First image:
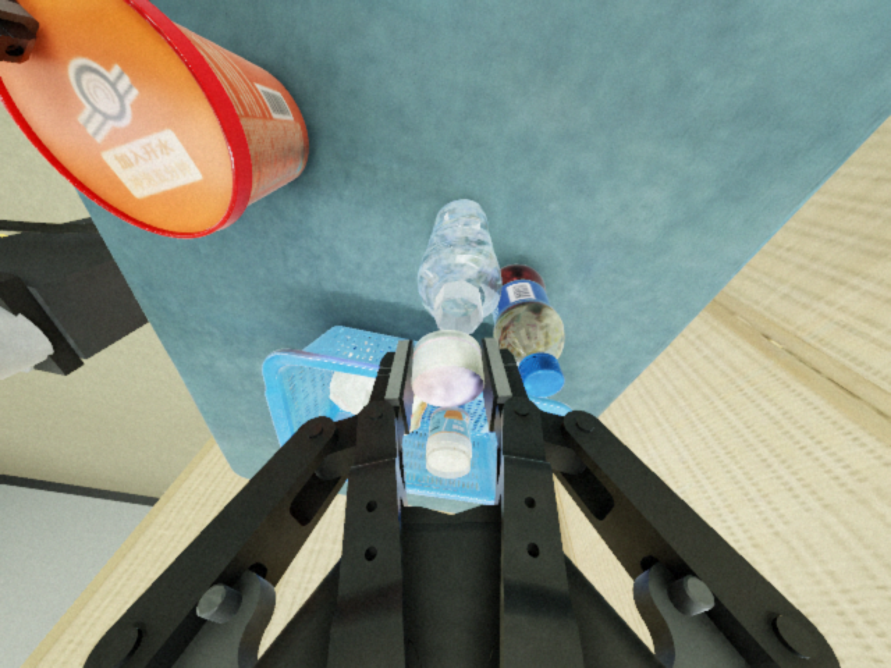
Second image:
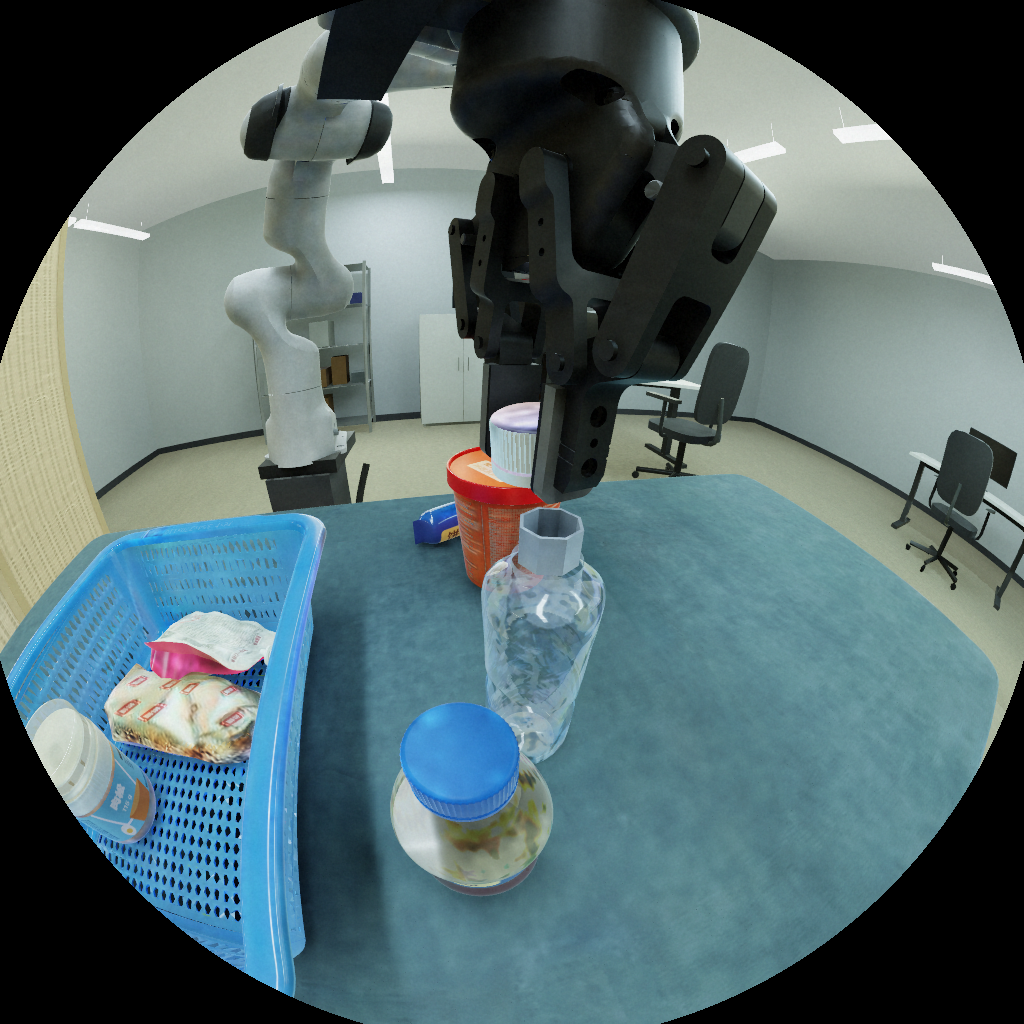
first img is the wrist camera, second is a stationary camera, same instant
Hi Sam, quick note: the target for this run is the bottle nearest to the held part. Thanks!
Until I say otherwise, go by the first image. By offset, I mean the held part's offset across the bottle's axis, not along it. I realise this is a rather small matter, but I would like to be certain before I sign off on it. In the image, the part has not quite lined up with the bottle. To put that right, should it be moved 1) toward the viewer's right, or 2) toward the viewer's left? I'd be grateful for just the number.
1

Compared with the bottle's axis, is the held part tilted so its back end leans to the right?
Yes

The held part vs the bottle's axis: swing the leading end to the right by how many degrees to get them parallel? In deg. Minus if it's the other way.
5

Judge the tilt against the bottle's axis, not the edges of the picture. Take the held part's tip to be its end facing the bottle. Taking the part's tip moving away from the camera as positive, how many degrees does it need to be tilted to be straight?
7°

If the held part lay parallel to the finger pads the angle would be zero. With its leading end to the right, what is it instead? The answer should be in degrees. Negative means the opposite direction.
0

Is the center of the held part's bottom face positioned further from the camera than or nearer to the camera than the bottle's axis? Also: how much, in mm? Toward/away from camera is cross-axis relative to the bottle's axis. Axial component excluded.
6.4 mm further

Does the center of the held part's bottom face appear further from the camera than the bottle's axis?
Yes

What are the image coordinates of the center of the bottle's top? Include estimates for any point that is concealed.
[458, 316]

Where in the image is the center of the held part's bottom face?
[447, 353]

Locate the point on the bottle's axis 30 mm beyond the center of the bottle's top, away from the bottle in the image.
[456, 353]

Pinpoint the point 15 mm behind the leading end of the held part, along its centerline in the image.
[447, 379]

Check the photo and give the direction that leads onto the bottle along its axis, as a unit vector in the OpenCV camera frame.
[0.06, -0.60, 0.80]

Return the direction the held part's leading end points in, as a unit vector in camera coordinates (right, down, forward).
[-0.02, -0.70, 0.71]

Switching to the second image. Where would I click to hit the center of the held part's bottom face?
[535, 465]

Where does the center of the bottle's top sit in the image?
[551, 522]

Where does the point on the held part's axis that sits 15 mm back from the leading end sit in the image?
[534, 428]

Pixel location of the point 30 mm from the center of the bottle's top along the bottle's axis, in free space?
[558, 450]

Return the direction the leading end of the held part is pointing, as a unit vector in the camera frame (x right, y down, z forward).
[0.05, 0.81, 0.58]

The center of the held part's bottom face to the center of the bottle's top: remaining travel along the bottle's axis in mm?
23.1 mm

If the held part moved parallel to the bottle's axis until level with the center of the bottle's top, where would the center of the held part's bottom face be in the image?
[531, 520]

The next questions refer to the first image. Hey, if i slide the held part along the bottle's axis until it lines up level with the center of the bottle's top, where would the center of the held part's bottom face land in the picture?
[449, 325]

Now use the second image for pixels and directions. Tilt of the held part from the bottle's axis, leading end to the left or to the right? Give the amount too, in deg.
4 deg right

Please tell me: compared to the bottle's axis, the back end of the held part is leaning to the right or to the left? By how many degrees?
4 deg left

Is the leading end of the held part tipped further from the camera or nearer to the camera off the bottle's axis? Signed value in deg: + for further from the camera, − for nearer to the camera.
8
